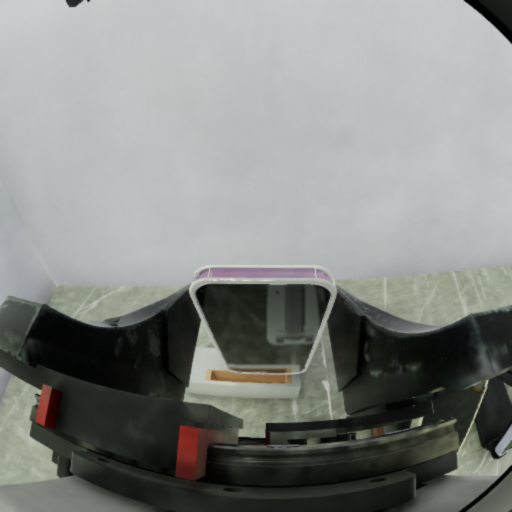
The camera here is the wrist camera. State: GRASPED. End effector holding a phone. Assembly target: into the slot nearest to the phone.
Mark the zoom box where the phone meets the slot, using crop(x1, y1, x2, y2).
crop(100, 180, 360, 440)
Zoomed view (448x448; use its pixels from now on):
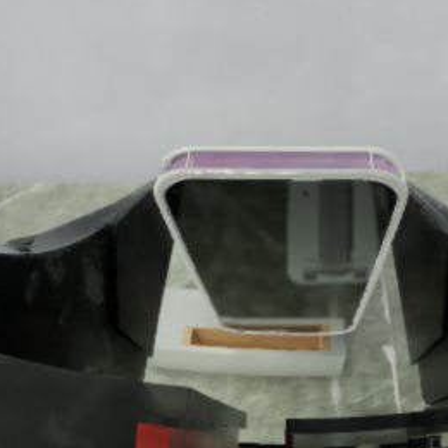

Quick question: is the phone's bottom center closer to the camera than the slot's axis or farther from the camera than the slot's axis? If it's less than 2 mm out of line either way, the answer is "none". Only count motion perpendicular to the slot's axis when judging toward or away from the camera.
none

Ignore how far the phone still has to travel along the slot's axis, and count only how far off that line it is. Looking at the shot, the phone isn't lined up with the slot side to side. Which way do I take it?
Left

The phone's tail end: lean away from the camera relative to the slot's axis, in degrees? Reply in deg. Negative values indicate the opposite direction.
-6.1

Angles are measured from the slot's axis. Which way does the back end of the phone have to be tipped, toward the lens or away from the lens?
Away from the lens

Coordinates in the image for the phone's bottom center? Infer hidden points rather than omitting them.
(286,327)

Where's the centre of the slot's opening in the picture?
(255,339)

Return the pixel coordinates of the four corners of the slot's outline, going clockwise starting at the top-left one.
(192,327), (321,331), (321,349), (190,344)

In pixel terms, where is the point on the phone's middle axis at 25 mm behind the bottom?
(286,313)

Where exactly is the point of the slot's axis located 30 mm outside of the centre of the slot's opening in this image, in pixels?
(249,319)

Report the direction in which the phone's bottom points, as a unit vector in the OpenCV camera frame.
[0.05, 0.68, 0.73]

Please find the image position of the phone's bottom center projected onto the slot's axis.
(253,334)

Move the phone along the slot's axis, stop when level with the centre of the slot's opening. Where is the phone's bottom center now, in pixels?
(287,332)

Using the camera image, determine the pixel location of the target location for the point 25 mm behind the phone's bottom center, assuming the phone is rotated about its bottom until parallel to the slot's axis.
(284,308)
